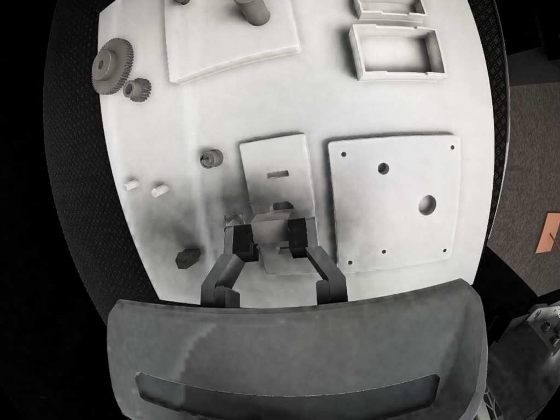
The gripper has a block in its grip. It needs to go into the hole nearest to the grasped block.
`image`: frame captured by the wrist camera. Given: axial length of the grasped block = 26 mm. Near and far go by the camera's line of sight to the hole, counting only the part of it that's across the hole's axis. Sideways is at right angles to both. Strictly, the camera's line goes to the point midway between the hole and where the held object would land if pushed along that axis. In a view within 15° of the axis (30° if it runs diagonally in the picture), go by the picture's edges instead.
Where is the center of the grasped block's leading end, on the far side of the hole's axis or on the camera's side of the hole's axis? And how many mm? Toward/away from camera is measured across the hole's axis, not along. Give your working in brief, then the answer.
Leading end at (276, 217), hole at (281, 208)
Gap along the axis ≈ 30.9 mm
Pushed straight in, it lands at (283, 203)
Its miss has a component of 5.7 px towards the camera
Scale that way ≈ 1.21 px/mm
Offset = 5.7 / 1.21 = 4.7 mm
So: Camera's side, 4.7 mm

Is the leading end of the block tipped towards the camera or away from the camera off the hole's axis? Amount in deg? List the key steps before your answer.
Leading end at (276, 217)
20 mm back along its center line: (272, 228)
If it were straight, that would be at (270, 231)
The difference has a component of 3.2 px towards the camera
At about 1.58 px/mm, that's 3.2 / 1.58 = 2.0 mm
Its tail end leans asin(2.0 / 20) = 6° that way, so its leading end points away from the camera
So: Away, 6 degrees
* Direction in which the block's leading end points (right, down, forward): [0.11, -0.26, 0.96]
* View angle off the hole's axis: 22 degrees
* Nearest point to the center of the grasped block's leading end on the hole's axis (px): (274, 224)
